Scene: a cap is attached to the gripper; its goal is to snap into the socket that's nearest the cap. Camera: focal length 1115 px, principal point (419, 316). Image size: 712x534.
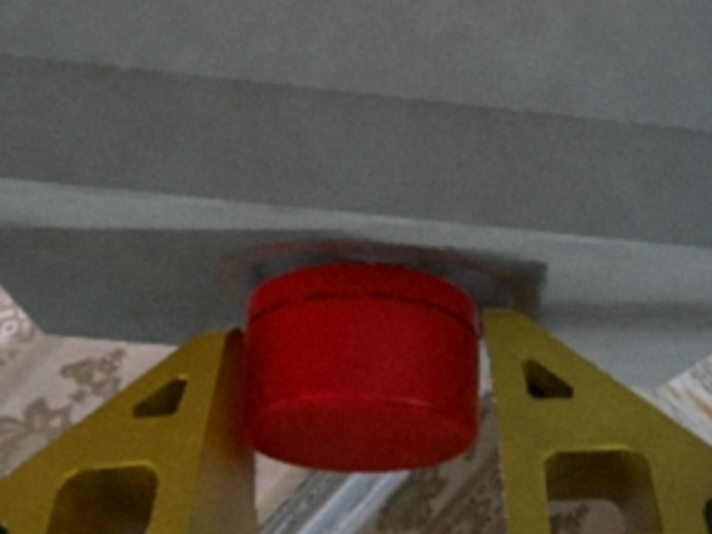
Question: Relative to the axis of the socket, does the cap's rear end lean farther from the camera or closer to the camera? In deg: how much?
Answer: closer, 10 deg

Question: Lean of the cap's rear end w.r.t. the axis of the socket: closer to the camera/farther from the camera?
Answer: closer

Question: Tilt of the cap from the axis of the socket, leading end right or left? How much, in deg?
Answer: left, 3 deg

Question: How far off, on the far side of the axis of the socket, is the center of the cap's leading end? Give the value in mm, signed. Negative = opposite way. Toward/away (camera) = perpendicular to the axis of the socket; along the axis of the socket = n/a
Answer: 0.4

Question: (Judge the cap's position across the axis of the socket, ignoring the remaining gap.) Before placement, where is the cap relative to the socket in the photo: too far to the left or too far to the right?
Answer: It's too far to the left.

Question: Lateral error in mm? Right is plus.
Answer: -1.5 mm

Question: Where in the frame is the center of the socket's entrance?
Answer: (375, 294)

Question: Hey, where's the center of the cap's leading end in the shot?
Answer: (361, 315)

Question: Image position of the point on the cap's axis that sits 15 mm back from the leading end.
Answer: (358, 427)

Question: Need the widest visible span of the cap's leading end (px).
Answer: 230 px

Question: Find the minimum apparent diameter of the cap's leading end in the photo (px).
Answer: 99 px

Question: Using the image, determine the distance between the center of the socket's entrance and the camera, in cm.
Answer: 14.3 cm

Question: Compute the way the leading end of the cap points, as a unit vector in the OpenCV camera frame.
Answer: [0.00, -0.91, 0.42]

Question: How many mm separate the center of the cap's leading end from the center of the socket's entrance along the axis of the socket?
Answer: 2.8 mm

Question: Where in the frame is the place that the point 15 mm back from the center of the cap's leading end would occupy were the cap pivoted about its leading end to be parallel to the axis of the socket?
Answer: (351, 432)

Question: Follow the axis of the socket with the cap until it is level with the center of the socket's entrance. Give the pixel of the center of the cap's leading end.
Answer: (363, 294)

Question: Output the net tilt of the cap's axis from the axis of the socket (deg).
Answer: 10 deg
